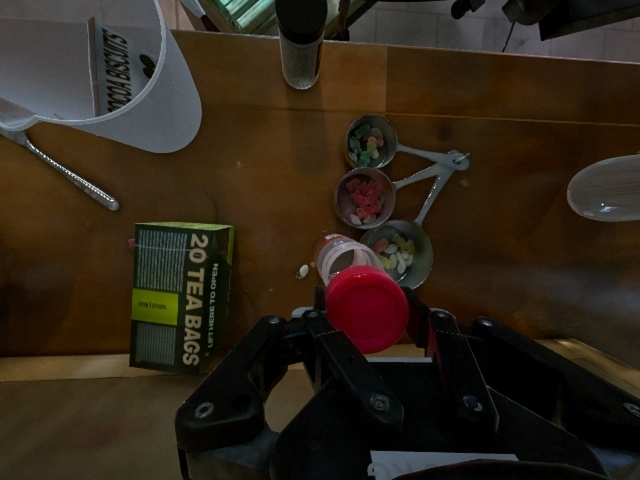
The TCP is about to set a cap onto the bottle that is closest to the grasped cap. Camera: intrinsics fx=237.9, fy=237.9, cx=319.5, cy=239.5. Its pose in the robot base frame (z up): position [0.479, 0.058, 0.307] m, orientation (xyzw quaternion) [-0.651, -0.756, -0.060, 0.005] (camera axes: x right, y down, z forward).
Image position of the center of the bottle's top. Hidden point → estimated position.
(351, 272)

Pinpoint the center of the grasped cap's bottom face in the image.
(361, 302)

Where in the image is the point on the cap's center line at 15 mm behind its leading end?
(365, 312)

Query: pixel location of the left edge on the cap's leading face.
(322, 302)

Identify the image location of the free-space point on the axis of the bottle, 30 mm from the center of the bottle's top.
(360, 281)

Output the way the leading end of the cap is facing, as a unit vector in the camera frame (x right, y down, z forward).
[0.00, -0.14, 0.99]

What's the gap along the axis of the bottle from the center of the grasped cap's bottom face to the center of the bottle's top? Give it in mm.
Hard to tell from this far: probably 40 to 62 mm. A closer look would settle it.

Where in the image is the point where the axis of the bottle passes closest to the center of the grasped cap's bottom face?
(365, 286)

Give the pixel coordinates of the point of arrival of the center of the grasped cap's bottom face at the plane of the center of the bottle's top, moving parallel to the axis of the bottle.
(348, 285)

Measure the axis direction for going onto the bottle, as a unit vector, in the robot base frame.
[0.00, 0.00, -1.00]

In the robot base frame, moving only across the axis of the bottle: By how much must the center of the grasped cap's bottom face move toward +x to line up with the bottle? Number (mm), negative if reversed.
-11.7

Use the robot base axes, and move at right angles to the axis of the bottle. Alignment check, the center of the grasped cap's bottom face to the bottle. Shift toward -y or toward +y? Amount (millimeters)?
1.2 mm +y

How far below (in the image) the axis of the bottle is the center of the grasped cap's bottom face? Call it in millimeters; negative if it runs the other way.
11.4

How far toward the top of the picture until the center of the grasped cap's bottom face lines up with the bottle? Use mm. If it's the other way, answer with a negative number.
11.4

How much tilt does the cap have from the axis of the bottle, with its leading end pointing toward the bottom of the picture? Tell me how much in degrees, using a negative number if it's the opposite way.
-3

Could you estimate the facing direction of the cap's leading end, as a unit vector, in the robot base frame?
[-0.07, 0.08, -0.99]
